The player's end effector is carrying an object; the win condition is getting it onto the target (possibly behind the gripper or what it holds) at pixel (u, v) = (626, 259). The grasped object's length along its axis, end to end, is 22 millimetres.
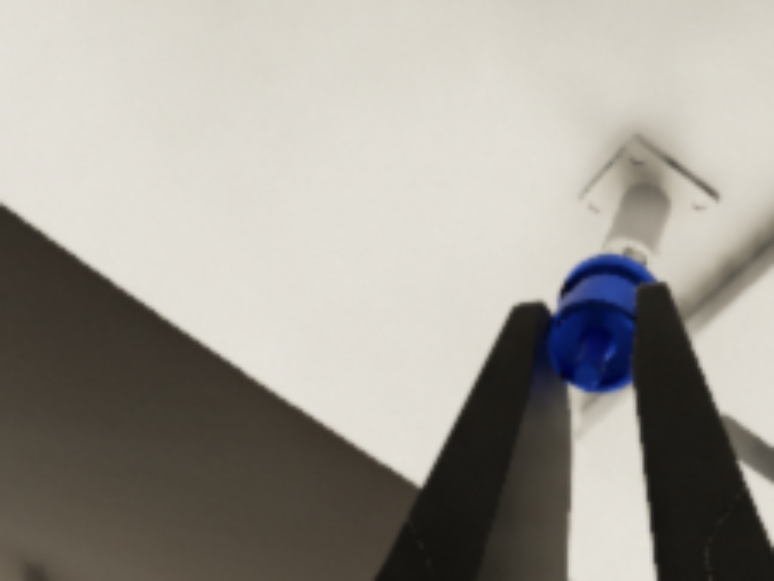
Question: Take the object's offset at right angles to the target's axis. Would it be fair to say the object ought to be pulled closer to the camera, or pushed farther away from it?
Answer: pushed
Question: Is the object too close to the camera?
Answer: Yes.
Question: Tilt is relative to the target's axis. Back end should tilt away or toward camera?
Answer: away
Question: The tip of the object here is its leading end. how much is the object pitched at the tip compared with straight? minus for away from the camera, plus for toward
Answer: -16.0°
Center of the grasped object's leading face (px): [612, 300]
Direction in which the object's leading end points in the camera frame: [0.18, -0.46, 0.87]
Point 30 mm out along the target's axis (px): [575, 394]
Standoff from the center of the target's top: 14.4 mm
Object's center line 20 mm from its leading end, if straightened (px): [575, 399]
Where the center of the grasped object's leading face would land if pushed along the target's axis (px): [634, 241]
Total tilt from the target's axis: 16.0 degrees
